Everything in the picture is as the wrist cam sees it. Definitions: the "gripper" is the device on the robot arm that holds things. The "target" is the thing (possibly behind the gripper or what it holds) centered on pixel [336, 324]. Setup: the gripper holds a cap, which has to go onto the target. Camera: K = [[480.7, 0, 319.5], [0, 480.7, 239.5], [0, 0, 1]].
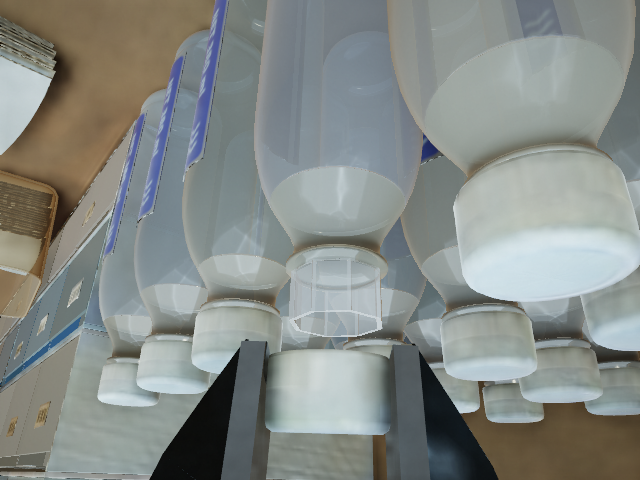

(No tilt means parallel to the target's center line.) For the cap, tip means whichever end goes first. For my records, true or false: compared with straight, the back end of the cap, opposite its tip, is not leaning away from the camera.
False
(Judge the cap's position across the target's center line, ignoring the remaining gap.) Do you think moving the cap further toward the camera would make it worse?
Yes
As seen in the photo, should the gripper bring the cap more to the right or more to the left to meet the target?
It should bring it more to the right.
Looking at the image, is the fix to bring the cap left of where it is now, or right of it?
The fix is to bring it right.
